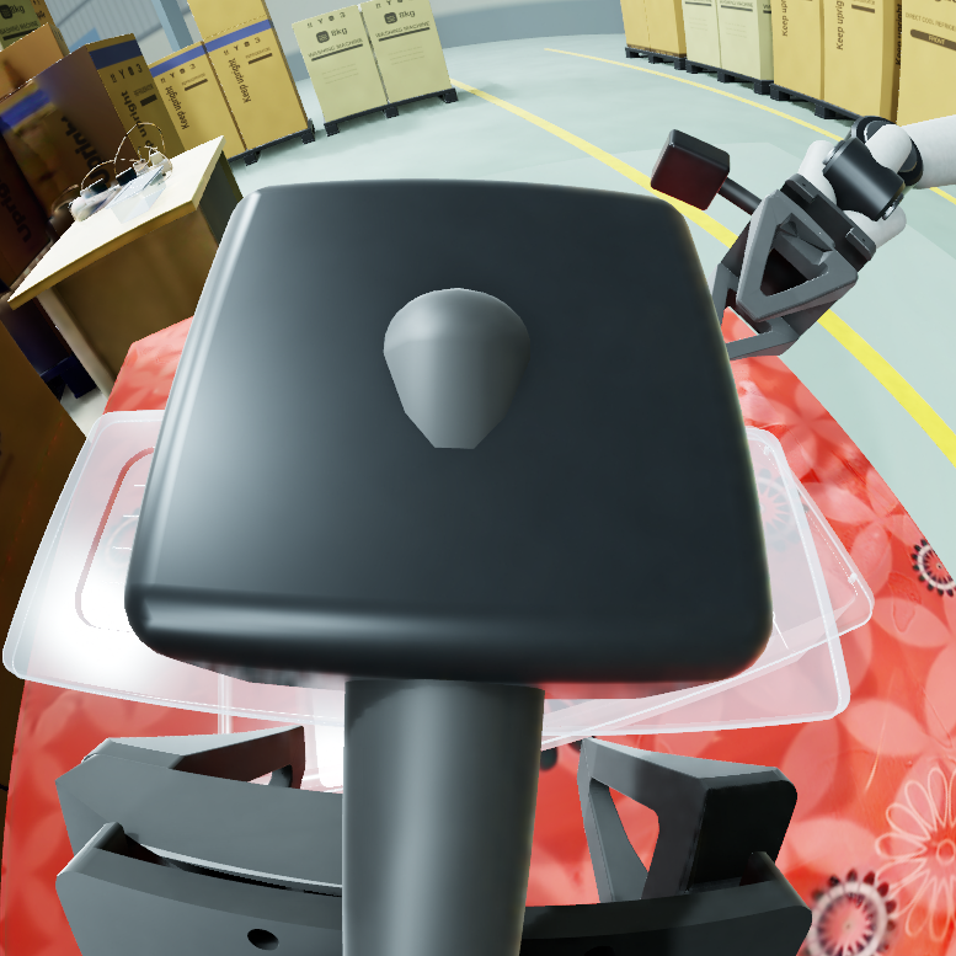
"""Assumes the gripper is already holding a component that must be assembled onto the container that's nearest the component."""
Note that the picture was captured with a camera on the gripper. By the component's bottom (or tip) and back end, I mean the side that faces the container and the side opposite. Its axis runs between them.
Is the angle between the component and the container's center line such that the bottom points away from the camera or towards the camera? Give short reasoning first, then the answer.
If it were straight, the component would be seen about 38° from end-on
It's seen about 30° from end-on
Its back end leans 38 - 30 = 8° towards the camera, so its bottom points away from the camera
Answer: Away

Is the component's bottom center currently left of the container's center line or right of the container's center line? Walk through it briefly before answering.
Bottom at (419, 552), container at (528, 597)
Gap along the axis ≈ 53.3 mm
Pushed straight on, it lands at (452, 627)
Its miss has a component of 82.2 px left
Scale that way ≈ 2.5 px/mm
Offset = 82.2 / 2.5 = 32.9 mm
Answer: Left

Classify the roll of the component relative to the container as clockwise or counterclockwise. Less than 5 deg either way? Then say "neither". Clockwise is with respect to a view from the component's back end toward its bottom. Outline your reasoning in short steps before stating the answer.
Across its bottom, its midline runs from (54, 534) to (810, 562)
Matched to the container, that would run from (34, 614) to (778, 487)
So it's rolled about 14° clockwise
Answer: Clockwise

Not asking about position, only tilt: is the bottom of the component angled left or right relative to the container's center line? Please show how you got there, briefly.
Bottom at (419, 552)
10 mm back along its center line: (418, 535)
If it were straight, that would be at (412, 533)
The difference has a component of 6.0 px right
At about 3.21 px/mm, that's 6.0 / 3.21 = 1.9 mm
Its back end leans asin(1.9 / 10) = 11° that way, so its bottom points left
Answer: Left

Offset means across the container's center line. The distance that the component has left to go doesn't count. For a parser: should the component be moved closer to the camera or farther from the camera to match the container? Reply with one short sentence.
It should be moved farther from the camera.

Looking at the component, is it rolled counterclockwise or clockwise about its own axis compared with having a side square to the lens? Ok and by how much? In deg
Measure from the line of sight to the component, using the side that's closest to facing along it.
Clockwise, 7 deg
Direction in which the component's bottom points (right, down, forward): [0.03, 0.54, 0.84]
